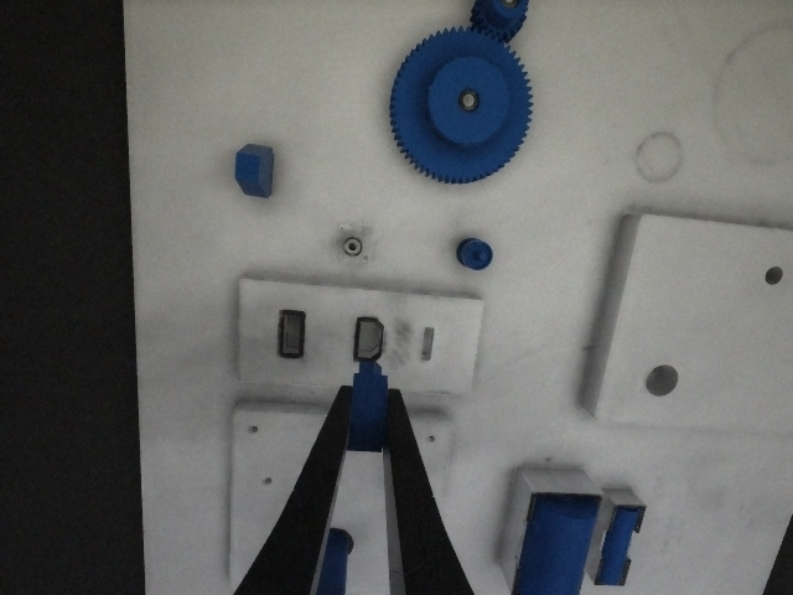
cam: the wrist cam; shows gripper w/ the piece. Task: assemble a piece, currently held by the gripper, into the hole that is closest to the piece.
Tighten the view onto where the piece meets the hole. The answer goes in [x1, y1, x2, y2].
[280, 320, 450, 490]
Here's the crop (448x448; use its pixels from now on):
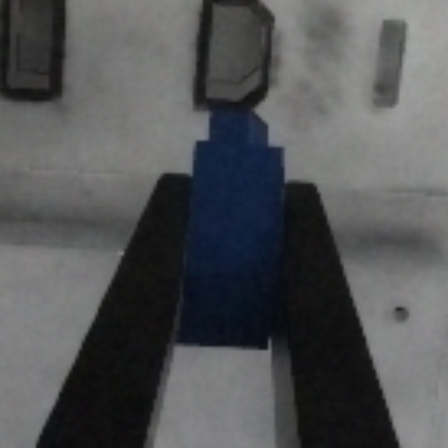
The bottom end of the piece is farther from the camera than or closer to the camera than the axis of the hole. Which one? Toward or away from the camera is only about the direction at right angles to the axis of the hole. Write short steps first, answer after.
Leading end at (235, 152), hole at (236, 54)
Gap along the axis ≈ 37.0 mm
Pushed straight in, it lands at (235, 68)
Its miss has a component of 14.3 px farther from the camera
Scale that way ≈ 5.17 px/mm
Offset = 14.3 / 5.17 = 2.8 mm
So: Farther
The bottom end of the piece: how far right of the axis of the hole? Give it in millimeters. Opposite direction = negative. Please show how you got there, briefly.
Leading end at (235, 152), hole at (236, 54)
Gap along the axis ≈ 37.0 mm
Pushed straight in, it lands at (235, 68)
Its miss has a component of 0.6 px left
Scale that way ≈ 5.45 px/mm
Offset = 0.6 / 5.45 = 0.1 mm
So: -0.1
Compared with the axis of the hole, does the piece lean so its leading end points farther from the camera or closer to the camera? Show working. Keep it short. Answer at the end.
Leading end at (235, 152)
20 mm back along its center line: (230, 252)
If it were straight, that would be at (235, 217)
The difference has a component of 37.5 px farther from the camera
At about 7.01 px/mm, that's 37.5 / 7.01 = 5.3 mm
Its tail end leans asin(5.3 / 20) = 15° that way, so its leading end points closer to the camera
So: Closer
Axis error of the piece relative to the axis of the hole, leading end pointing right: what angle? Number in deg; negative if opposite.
+2
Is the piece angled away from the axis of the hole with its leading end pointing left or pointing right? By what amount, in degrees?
Right, 2 deg
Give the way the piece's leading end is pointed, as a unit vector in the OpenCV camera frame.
[-0.03, -0.47, 0.88]
